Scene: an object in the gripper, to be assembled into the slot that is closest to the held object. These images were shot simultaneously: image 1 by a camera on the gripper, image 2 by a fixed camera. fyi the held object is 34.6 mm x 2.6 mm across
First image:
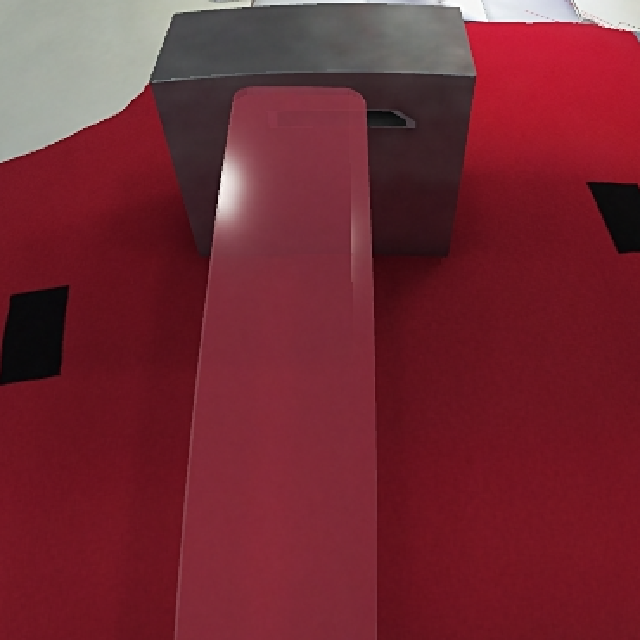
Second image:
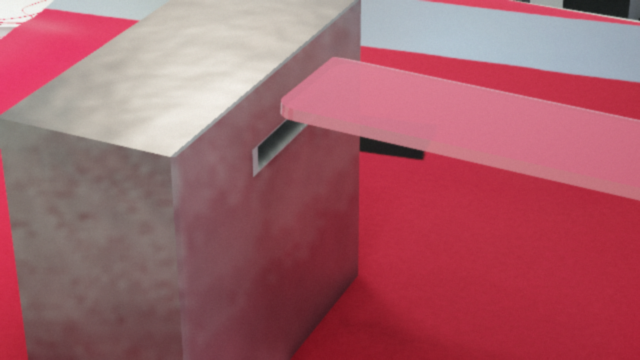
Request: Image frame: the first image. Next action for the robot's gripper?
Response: Roll the object 3.4 degrees counterclockwise, as seen from its rear end. Move the object 11.9 mm right and 15.6 mm farther from the camera. Then guide it straight in.
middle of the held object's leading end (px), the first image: (300, 90)
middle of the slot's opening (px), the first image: (341, 118)
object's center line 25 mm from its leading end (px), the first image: (297, 150)
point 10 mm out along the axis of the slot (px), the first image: (341, 139)
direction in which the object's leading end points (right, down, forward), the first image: [0.03, -0.95, 0.32]
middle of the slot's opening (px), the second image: (296, 123)
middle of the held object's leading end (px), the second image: (308, 82)
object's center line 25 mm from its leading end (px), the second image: (417, 105)
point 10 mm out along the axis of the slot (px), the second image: (335, 131)
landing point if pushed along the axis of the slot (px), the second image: (273, 75)
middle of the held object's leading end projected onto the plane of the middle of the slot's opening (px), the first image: (301, 73)
